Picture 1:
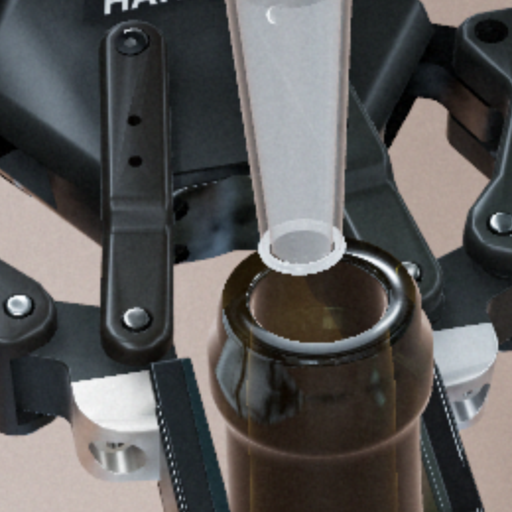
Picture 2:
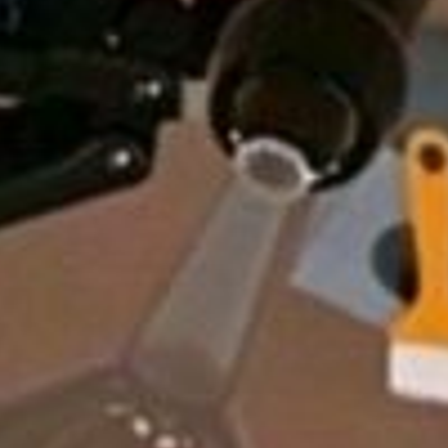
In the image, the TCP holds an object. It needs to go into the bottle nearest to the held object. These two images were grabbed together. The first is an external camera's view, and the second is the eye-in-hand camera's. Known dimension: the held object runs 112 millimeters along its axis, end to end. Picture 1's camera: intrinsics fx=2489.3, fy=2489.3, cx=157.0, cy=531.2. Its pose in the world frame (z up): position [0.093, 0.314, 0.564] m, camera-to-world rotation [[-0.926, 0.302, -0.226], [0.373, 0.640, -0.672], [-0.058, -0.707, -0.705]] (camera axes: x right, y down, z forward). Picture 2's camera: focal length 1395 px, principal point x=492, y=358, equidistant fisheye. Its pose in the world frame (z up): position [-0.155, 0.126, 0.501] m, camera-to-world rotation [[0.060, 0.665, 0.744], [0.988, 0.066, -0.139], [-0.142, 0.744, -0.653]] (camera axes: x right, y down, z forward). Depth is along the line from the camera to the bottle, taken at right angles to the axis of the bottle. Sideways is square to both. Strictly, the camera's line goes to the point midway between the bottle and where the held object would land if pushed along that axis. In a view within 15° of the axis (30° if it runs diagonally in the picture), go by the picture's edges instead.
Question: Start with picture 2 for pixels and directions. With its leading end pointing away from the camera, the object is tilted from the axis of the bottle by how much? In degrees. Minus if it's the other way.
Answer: -1.6
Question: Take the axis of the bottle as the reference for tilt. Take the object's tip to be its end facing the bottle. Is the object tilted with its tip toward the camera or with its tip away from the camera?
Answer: It's tilted 1.6° with its tip toward the camera.
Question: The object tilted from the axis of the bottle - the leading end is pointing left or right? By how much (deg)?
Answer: Right, 3.5°
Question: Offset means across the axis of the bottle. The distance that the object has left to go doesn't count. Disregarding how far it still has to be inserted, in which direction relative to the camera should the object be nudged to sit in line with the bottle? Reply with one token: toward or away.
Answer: toward
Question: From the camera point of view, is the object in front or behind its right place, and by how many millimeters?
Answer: Behind, 2 mm
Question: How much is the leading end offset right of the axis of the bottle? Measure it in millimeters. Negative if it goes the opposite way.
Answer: 0
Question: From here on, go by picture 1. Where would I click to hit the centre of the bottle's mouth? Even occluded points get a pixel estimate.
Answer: x=318, y=295
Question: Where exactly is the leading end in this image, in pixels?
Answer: x=302, y=251
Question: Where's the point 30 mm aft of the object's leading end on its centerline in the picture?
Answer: x=292, y=66
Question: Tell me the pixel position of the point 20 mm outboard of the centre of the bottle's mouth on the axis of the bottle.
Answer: x=316, y=183
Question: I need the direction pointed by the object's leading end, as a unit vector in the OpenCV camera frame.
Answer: [0.08, 0.75, 0.66]
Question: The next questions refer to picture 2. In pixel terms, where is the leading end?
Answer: x=273, y=167
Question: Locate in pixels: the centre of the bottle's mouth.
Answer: x=291, y=127
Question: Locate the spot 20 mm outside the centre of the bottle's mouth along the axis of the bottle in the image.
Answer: x=258, y=211
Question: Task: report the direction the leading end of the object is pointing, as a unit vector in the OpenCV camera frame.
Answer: [0.21, -0.74, 0.64]
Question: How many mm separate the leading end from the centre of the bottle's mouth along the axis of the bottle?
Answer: 8 mm
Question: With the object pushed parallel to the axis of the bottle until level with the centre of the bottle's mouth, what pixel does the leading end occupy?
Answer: x=286, y=136
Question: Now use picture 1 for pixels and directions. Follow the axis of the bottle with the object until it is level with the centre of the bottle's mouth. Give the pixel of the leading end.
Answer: x=303, y=294
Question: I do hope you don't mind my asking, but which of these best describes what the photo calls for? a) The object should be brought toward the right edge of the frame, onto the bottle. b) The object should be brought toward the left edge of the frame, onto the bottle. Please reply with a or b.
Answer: a
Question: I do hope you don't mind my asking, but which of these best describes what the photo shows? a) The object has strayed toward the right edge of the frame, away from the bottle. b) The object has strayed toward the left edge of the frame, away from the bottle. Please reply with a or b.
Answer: b
